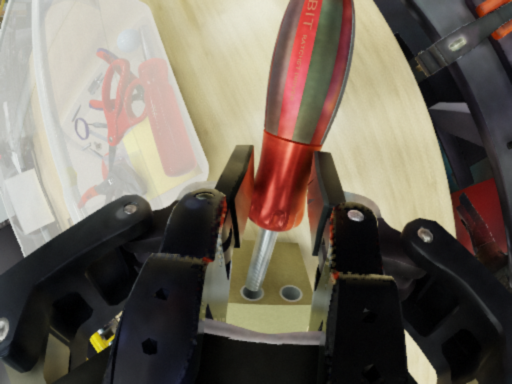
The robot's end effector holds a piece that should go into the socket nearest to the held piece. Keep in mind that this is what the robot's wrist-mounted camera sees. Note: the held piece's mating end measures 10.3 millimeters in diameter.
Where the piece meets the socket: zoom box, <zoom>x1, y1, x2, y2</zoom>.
<zoom>200, 230, 300, 330</zoom>
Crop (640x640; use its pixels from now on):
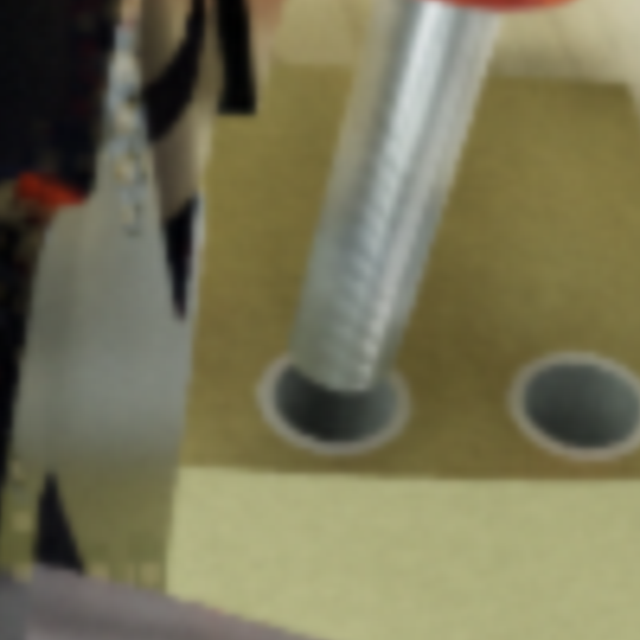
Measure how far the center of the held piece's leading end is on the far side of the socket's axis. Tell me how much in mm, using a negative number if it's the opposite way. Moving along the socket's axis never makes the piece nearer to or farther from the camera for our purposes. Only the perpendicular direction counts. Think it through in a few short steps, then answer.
Leading end at (340, 355), socket at (334, 397)
Gap along the axis ≈ 7.7 mm
Pushed straight in, it lands at (333, 409)
Its miss has a component of 11.8 px nearer to the camera
Scale that way ≈ 7.15 px/mm
Offset = 11.8 / 7.15 = 1.7 mm
=> -1.7
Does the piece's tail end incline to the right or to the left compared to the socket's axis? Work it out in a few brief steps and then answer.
Leading end at (340, 355)
30 mm back along its center line: (406, 120)
If it were straight, that would be at (371, 105)
The difference has a component of 36.3 px to the right
At about 11.9 px/mm, that's 36.3 / 11.9 = 3.1 mm
Its tail end leans asin(3.1 / 30) = 6° that way, so its leading end points to the left
=> Right
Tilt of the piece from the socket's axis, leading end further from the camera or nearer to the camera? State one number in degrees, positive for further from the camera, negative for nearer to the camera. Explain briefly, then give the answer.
Leading end at (340, 355)
30 mm back along its center line: (406, 120)
If it were straight, that would be at (371, 105)
The difference has a component of 9.1 px nearer to the camera
At about 6.88 px/mm, that's 9.1 / 6.88 = 1.3 mm
Its tail end leans asin(1.3 / 30) = 2° that way, so its leading end points further from the camera
=> 2
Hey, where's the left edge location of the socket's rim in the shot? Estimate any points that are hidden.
(272, 389)
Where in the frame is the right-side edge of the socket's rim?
(397, 404)
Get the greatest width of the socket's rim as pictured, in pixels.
125
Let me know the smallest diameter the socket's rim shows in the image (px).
88
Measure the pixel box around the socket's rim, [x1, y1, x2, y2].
[272, 354, 396, 443]
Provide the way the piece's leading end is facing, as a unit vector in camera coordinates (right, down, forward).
[-0.19, 0.88, 0.43]
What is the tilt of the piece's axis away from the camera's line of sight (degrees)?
43
